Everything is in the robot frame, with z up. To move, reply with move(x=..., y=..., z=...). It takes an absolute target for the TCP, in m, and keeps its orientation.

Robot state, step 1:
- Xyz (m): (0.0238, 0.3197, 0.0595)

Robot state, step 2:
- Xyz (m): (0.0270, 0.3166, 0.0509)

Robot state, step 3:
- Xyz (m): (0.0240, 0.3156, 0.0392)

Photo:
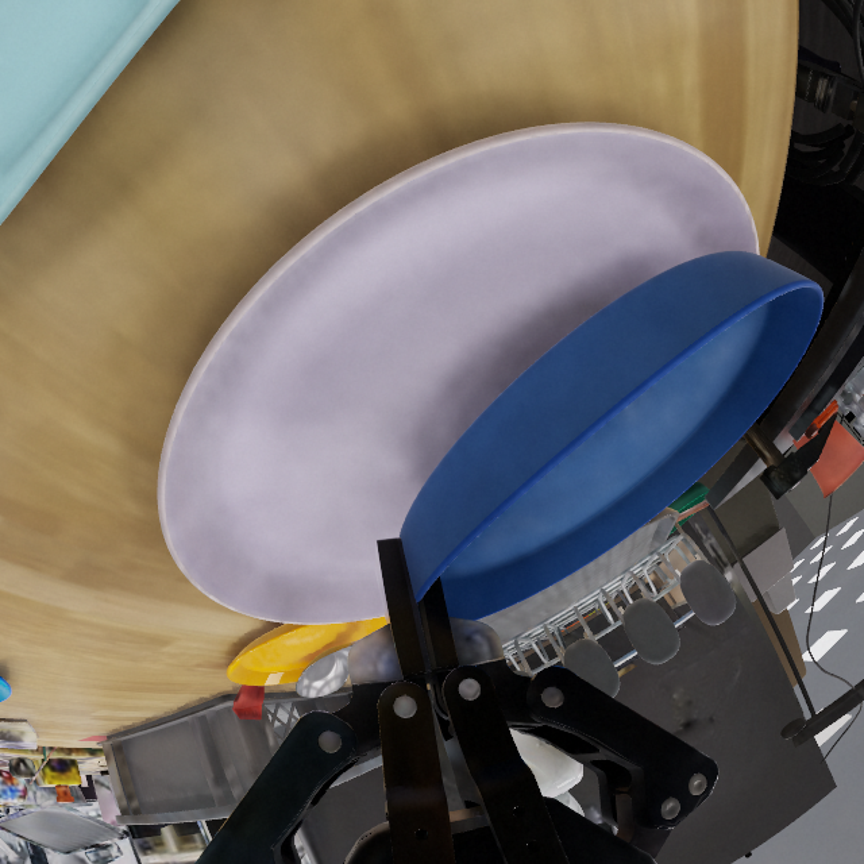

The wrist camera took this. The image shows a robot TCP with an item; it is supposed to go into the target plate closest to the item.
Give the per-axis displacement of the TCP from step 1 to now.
(0.0002, -0.0041, -0.0203)
